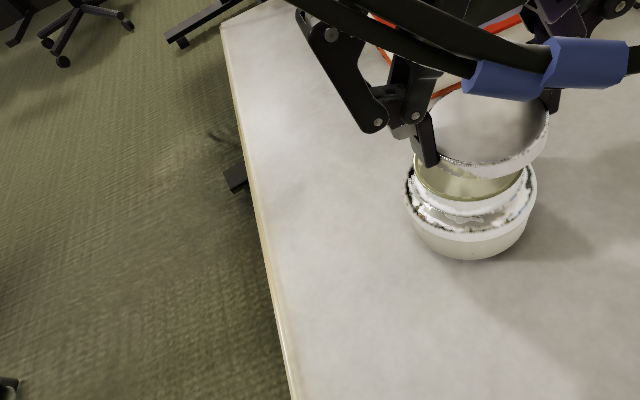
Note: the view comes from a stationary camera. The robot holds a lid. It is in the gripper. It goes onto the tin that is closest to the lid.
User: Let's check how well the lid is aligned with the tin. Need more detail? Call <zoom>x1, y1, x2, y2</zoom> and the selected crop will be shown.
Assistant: <zoom>360, 0, 600, 240</zoom>
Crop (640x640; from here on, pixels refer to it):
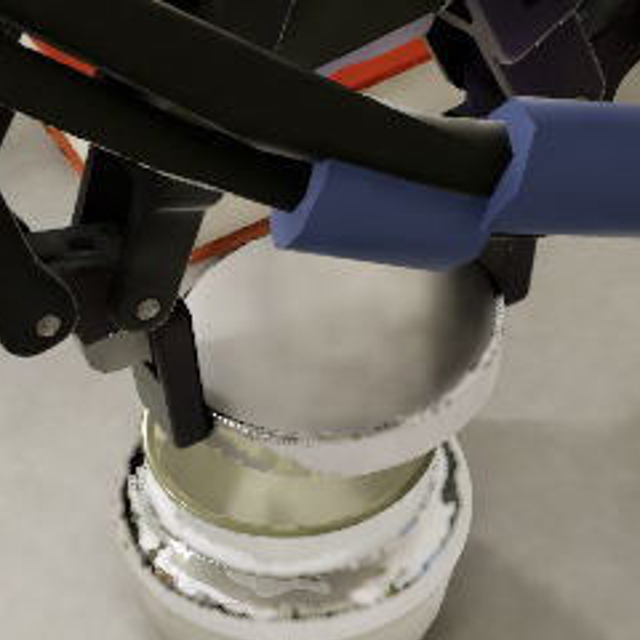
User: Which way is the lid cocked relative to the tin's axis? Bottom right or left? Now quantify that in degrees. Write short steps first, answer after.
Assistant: Bottom at (325, 360)
10 mm back along its center line: (324, 327)
If it were straight, that would be at (328, 328)
The difference has a component of 3.8 px left
At about 5.28 px/mm, that's 3.8 / 5.28 = 0.7 mm
Its upper end leans asin(0.7 / 10) = 4° that way, so its bottom points right
So: 4° right
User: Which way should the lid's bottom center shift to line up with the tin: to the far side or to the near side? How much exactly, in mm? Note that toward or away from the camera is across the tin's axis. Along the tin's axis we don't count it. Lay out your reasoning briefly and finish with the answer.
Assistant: Bottom at (325, 360), tin at (283, 417)
Gap along the axis ≈ 6.0 mm
Pushed straight on, it lands at (324, 379)
Its miss has a component of 38.0 px to the far side
Scale that way ≈ 3.56 px/mm
Offset = 38.0 / 3.56 = 10.7 mm
So: 10.7 mm to the near side
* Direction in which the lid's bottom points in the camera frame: [0.36, 0.56, 0.75]
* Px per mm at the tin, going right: 4.9
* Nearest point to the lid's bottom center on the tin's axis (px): (283, 399)
